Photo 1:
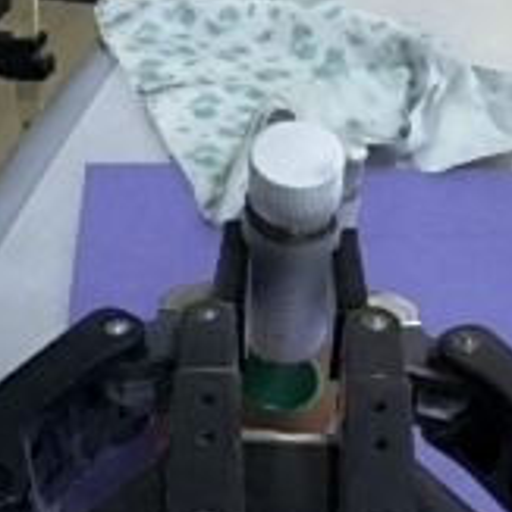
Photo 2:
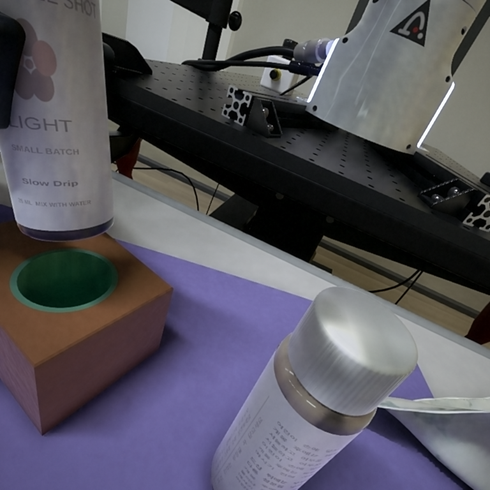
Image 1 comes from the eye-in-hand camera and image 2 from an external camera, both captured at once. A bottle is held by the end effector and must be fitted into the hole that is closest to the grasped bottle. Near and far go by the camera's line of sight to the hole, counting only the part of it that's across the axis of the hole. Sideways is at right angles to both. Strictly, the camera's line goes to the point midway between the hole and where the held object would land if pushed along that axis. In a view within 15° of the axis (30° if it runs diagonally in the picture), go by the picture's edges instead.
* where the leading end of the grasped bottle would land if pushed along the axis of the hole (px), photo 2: [70, 277]
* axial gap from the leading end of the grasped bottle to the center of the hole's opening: 20.0 mm
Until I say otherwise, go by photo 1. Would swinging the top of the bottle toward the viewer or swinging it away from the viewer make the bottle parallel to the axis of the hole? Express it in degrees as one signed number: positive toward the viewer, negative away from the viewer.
-12.7
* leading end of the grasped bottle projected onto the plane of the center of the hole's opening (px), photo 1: [277, 376]
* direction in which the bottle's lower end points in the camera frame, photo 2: [-0.12, 0.90, 0.43]
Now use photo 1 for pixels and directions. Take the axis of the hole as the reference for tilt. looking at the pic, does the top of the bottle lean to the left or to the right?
left
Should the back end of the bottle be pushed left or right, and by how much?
Right, 3.4°
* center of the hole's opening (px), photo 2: [68, 276]
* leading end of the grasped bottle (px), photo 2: [70, 226]
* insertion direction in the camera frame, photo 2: [-0.31, 0.80, 0.52]
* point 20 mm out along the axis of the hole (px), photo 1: [285, 335]
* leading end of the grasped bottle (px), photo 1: [285, 334]
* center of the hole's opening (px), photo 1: [277, 377]
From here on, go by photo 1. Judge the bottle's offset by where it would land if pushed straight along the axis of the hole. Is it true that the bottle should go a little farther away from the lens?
No
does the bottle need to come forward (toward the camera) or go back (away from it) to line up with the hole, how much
forward, 0.6 mm
